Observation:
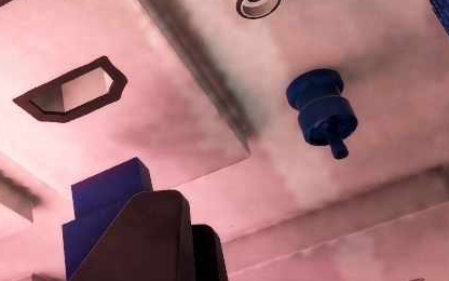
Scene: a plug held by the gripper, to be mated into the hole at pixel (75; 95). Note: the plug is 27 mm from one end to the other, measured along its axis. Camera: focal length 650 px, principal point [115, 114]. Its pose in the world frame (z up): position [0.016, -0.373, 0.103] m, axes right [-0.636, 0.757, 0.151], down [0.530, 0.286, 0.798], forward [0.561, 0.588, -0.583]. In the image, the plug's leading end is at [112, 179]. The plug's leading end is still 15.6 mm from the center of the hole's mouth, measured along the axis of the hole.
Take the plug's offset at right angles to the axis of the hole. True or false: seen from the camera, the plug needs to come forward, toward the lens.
True
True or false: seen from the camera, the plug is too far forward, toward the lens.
False
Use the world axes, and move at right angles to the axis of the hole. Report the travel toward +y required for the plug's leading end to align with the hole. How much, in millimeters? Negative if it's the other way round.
-12
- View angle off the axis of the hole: 52.1°
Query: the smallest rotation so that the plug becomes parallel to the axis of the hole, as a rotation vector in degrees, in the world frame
[-4, 3, 0]
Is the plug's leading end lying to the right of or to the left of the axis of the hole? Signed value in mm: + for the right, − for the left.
5
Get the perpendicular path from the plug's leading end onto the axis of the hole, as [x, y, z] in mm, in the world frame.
[-5.4, -12.2, 0.0]
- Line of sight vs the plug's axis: 55.0°
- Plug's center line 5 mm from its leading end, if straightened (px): [115, 199]
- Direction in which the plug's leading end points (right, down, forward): [-0.13, -0.75, 0.65]
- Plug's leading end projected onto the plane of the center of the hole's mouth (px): [102, 123]
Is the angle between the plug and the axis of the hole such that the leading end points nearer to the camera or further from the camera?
Further
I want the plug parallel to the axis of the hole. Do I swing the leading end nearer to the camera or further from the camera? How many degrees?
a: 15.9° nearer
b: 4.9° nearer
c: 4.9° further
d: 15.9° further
b
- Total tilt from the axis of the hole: 5.0°
